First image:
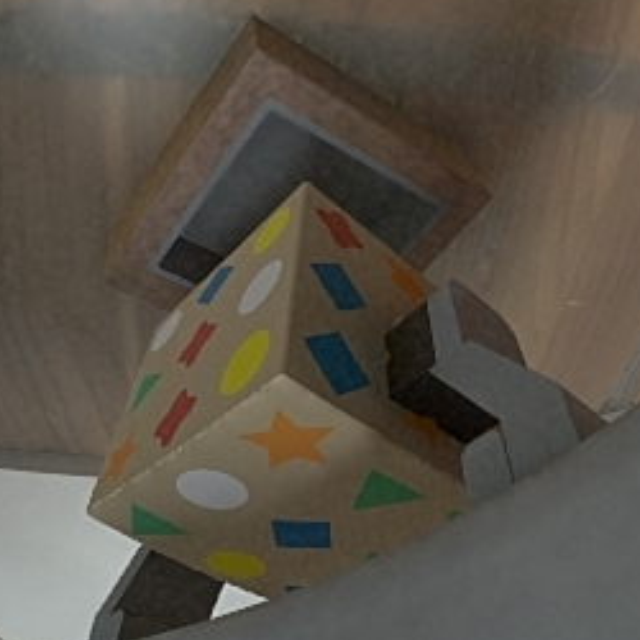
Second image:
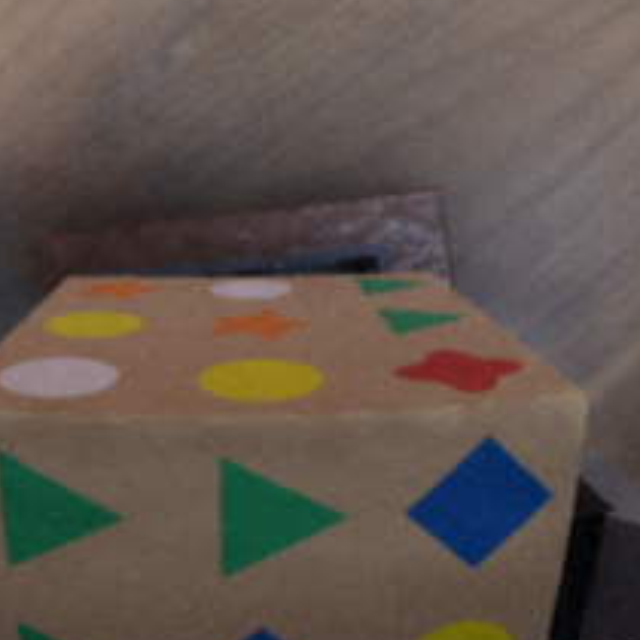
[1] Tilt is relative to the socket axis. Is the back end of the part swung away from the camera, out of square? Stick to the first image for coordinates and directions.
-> No

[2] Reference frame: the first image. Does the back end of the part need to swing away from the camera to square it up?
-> Yes

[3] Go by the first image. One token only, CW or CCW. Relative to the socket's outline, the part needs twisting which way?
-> CCW

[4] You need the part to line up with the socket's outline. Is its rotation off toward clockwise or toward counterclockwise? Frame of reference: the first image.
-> It's off toward clockwise.

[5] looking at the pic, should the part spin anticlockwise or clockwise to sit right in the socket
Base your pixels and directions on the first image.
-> anticlockwise

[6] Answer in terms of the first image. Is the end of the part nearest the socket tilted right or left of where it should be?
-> right

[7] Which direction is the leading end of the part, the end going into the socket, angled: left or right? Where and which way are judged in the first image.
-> right

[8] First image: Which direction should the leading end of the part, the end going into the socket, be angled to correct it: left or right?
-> left

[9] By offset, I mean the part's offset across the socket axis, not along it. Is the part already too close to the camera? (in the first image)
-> No

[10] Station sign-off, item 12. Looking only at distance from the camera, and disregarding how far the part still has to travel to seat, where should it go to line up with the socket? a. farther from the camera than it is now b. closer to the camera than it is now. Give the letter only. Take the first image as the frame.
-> b
